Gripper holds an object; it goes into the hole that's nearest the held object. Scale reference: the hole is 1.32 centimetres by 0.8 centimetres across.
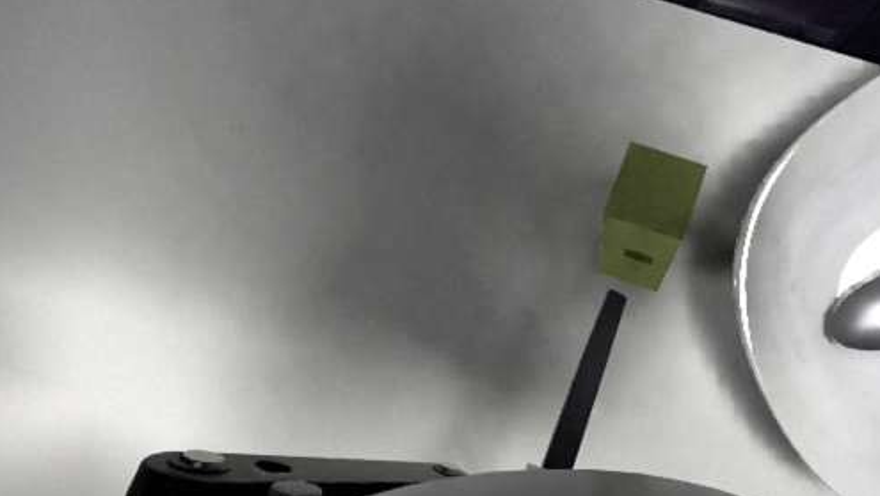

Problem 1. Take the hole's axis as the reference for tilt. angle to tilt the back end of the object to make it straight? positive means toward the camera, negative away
-5°

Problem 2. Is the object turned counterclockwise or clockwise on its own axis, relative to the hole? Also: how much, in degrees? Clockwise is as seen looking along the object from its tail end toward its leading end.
Hard to tell from this view: probably between 31° clockwise and 6° counterclockwise. A closer look or another angle would help.

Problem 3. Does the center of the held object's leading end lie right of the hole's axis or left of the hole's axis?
left

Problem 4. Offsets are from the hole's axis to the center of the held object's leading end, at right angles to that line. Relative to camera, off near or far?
Near

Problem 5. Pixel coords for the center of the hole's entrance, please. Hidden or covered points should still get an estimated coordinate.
(638, 256)

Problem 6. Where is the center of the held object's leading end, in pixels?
(618, 292)

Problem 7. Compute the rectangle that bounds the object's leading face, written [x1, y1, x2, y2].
[608, 287, 627, 298]

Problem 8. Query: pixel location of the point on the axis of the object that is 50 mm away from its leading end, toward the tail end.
(577, 407)

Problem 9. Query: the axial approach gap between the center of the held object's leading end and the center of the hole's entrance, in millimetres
20.7 mm

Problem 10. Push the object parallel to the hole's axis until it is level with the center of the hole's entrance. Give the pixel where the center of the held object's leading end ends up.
(633, 248)

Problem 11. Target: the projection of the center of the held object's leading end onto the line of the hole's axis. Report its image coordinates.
(622, 299)

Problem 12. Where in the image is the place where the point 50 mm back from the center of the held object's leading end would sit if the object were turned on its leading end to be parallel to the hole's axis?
(576, 408)
